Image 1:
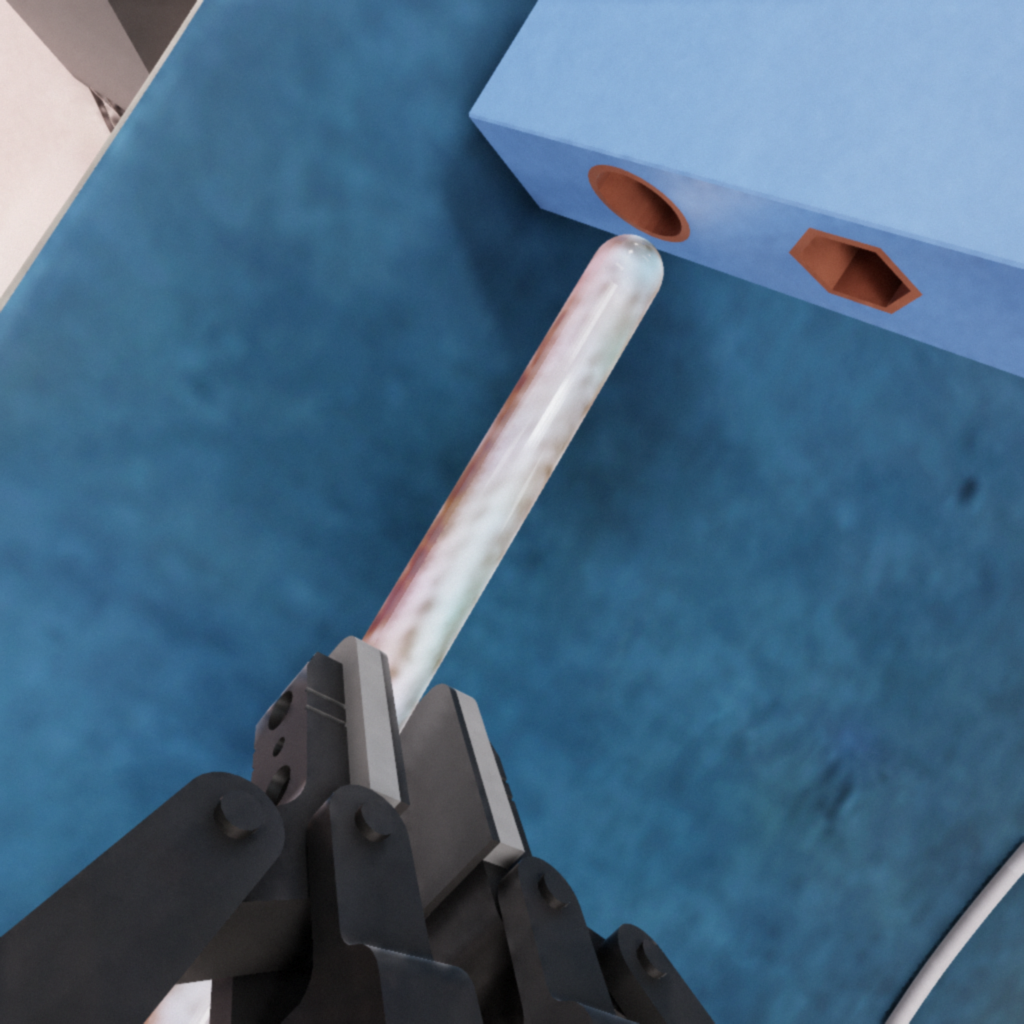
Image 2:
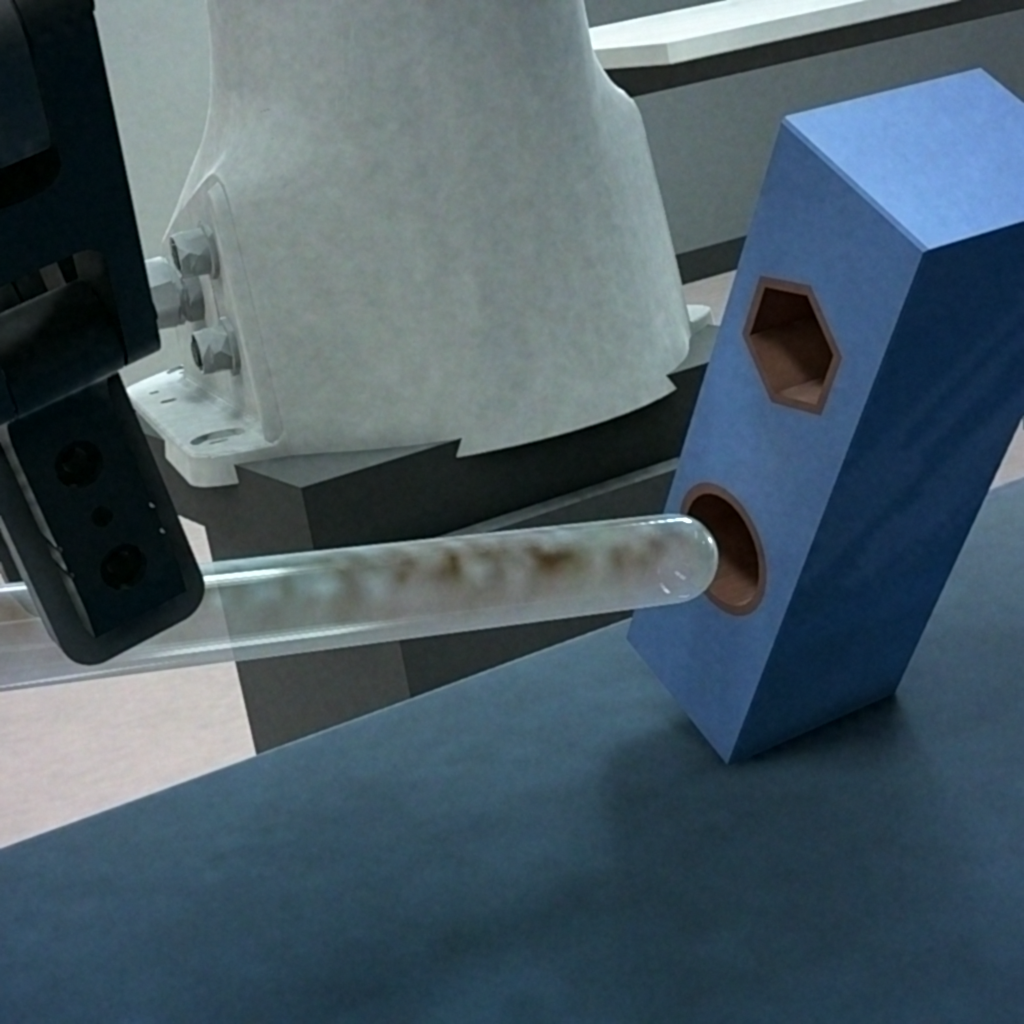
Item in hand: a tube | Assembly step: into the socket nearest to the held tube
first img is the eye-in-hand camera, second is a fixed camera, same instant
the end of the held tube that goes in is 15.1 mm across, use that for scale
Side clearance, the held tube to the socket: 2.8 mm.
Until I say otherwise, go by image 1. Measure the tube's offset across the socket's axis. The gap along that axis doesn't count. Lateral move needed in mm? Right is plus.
-5.2 mm

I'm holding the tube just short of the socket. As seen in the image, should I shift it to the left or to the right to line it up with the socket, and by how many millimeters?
To the left, 5.2 mm

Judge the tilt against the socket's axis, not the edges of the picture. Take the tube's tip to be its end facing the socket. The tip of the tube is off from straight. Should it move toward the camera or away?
toward

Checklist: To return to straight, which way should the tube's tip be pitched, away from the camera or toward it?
The tip should be pitched 11.5° toward the camera.
